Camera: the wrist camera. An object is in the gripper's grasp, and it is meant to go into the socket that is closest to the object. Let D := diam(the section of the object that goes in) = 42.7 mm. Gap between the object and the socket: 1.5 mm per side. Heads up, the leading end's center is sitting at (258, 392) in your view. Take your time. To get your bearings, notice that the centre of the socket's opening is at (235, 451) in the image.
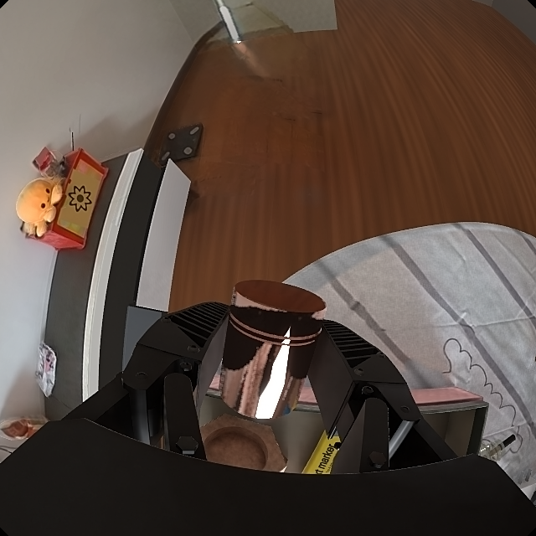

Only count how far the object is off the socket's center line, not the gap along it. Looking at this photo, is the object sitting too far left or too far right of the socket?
It's sitting too far right.
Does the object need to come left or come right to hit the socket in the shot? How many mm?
Left, 8 mm
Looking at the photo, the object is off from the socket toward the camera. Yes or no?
No
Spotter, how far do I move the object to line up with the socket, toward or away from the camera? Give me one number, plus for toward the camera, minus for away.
+3 mm
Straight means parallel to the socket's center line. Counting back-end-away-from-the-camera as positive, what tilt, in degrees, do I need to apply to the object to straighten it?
-8 degrees
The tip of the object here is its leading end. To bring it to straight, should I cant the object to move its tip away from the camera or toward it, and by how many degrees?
Tip away from the camera, 8°
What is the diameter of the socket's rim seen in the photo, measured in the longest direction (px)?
67 px
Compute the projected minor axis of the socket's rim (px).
53 px
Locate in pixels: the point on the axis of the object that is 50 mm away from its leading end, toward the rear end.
(278, 307)
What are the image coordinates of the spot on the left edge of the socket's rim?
(202, 445)
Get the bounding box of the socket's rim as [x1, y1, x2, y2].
[201, 426, 268, 480]
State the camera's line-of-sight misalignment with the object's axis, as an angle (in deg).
52°
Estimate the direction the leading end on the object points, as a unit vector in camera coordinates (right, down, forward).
[-0.19, 0.96, 0.19]
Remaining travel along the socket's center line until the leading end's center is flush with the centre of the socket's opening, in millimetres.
65 mm
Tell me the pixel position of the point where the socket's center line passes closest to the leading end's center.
(243, 394)
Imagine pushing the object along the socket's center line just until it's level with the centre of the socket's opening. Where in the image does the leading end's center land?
(246, 450)
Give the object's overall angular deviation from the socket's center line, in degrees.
9°
